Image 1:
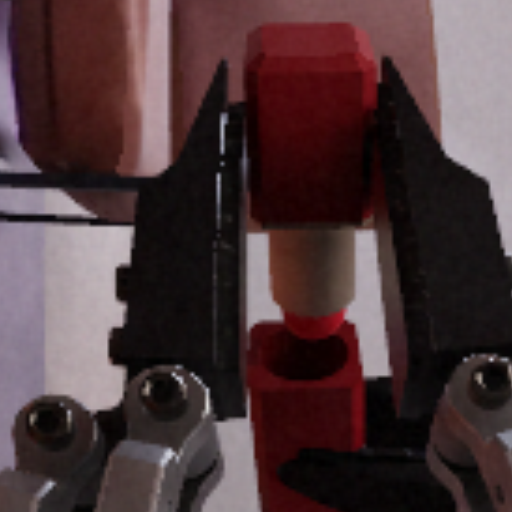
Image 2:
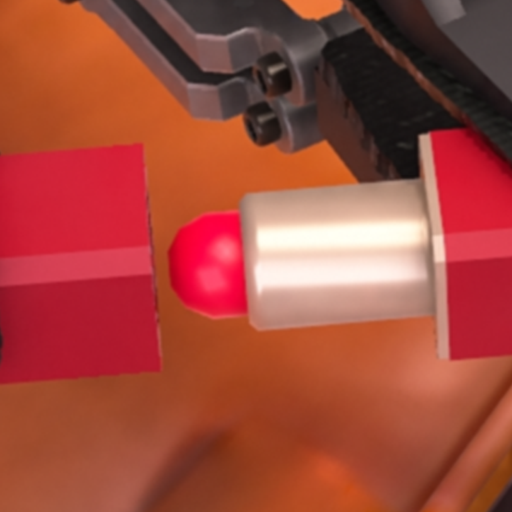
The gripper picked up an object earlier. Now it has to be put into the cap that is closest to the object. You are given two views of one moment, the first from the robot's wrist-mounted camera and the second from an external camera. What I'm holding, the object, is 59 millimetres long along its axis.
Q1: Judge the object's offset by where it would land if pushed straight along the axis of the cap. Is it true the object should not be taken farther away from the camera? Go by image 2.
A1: No
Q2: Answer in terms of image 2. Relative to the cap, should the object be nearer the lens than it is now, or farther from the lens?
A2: Farther
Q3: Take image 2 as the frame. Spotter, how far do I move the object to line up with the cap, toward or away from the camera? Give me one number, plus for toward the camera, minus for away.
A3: -4.5 mm
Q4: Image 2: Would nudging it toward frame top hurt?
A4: No
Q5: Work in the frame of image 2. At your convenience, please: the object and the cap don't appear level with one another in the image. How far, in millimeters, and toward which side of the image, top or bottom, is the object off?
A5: Toward the bottom, 1.6 mm
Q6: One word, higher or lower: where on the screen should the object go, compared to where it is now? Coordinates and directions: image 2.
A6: higher
